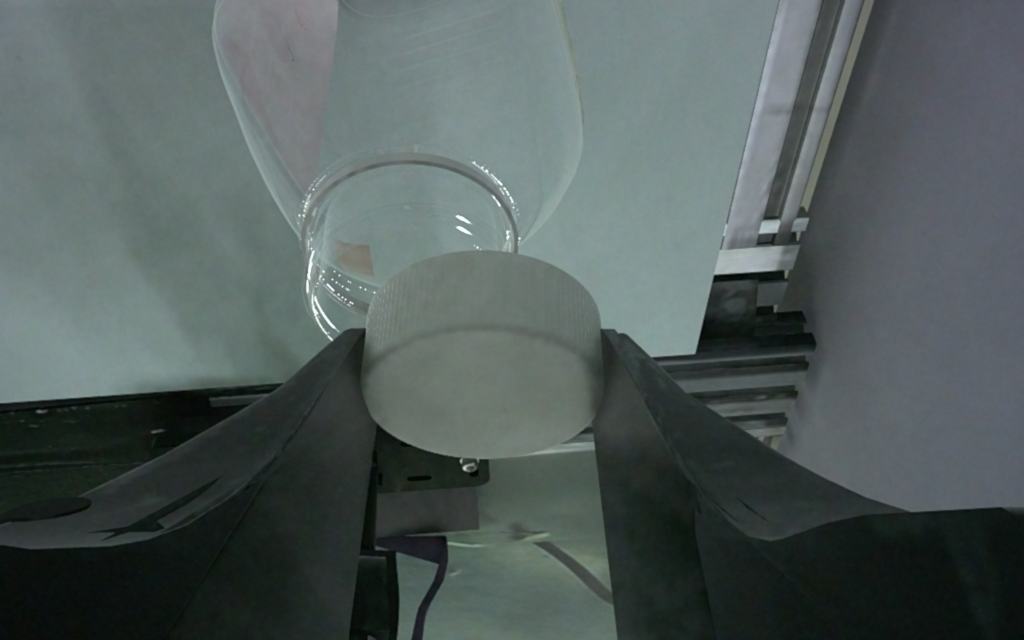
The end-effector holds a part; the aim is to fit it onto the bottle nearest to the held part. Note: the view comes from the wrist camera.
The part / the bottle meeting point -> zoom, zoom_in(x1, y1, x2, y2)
zoom_in(160, 40, 710, 590)
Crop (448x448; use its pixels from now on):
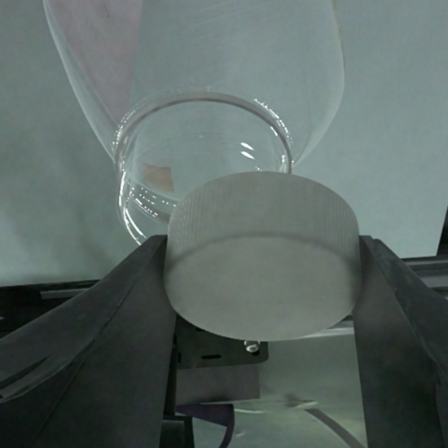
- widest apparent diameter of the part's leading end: 190 px
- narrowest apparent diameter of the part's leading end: 117 px
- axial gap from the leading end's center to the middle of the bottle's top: 5 mm
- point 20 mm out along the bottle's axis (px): [204, 285]
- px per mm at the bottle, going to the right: 4.4
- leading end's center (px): [264, 235]
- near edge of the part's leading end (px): [264, 170]
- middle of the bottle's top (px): [204, 215]
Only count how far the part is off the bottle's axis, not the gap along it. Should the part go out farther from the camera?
No
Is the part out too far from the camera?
Yes
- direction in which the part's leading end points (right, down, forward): [0.00, -0.78, 0.62]
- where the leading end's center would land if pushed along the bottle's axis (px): [262, 220]
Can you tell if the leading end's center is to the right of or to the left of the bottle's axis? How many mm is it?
right, 13 mm
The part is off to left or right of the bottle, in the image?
Right
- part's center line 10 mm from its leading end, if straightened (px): [266, 269]
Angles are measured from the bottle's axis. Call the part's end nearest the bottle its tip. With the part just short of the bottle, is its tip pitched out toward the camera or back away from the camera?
Out toward the camera
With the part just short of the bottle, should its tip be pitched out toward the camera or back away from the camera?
Back away from the camera
